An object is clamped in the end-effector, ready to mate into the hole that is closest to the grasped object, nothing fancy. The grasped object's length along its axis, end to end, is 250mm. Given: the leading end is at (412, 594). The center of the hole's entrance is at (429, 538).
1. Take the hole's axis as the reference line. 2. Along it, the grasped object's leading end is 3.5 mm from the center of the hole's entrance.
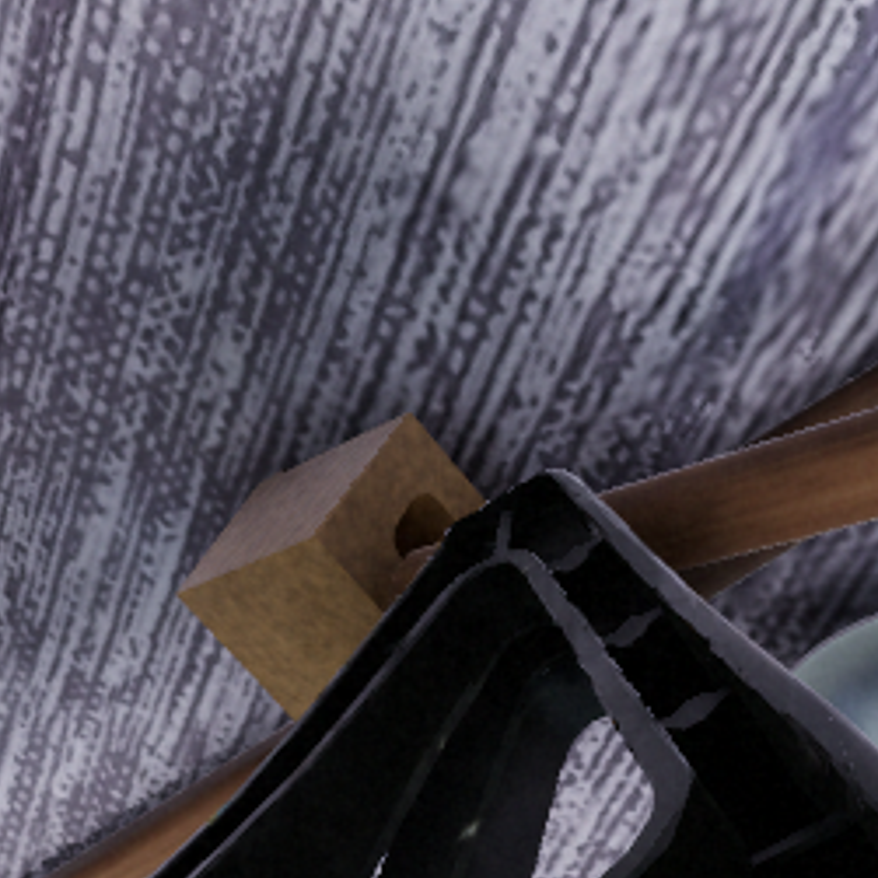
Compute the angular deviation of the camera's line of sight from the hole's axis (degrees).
42 deg
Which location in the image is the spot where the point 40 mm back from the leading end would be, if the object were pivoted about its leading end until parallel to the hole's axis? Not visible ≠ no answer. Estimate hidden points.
(723, 489)
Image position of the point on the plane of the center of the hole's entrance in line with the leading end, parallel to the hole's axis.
(391, 602)
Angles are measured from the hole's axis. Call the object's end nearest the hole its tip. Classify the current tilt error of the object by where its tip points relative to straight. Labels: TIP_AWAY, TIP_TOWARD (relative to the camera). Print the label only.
TIP_TOWARD
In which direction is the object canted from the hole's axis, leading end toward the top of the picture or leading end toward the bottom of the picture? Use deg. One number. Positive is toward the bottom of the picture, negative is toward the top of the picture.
-2
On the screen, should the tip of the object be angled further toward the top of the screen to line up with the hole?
No
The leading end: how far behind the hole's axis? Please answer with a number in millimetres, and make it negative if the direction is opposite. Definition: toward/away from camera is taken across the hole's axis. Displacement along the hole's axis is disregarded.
-7.1
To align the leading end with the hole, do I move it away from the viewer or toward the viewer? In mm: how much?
away, 7.1 mm
